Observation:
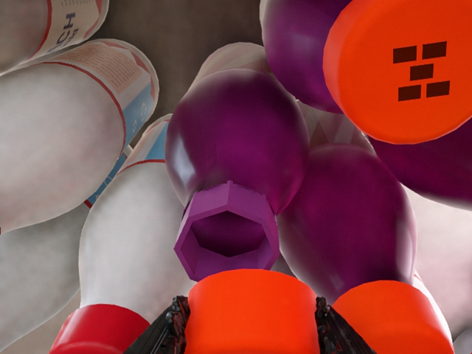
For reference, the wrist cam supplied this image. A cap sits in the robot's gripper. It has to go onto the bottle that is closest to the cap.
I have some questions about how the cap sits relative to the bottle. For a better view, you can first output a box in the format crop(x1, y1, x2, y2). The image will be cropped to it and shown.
crop(140, 64, 430, 354)
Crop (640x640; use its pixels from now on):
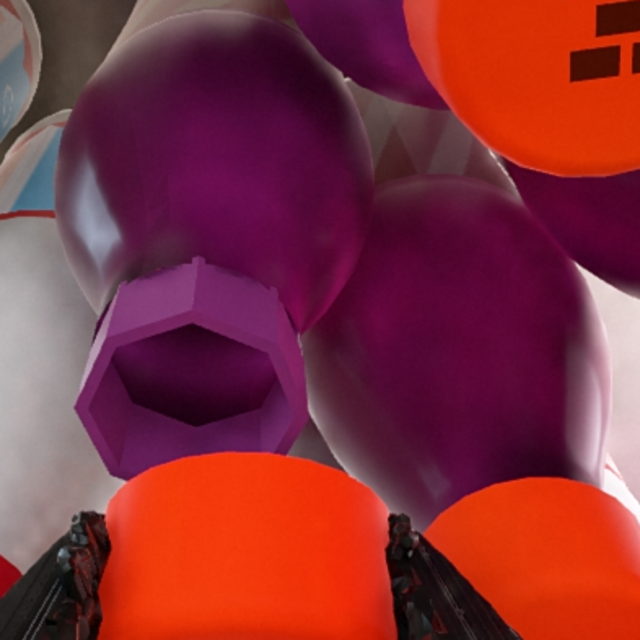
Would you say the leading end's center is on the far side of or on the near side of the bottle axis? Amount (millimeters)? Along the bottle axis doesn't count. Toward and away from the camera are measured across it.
far side, 10.5 mm
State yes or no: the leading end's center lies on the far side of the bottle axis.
yes
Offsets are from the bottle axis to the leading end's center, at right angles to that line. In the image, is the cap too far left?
No
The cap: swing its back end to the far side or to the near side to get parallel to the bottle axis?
near side
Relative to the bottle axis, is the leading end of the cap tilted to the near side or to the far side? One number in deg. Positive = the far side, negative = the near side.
-18
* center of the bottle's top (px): [190, 412]
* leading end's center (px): [247, 532]
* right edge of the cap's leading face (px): [391, 539]
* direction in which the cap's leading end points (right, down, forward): [0.04, -0.70, 0.71]
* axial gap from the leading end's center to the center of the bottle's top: 6.2 mm
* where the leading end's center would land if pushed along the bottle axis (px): [247, 492]
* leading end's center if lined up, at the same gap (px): [187, 449]
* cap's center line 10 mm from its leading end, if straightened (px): [247, 608]
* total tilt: 18°
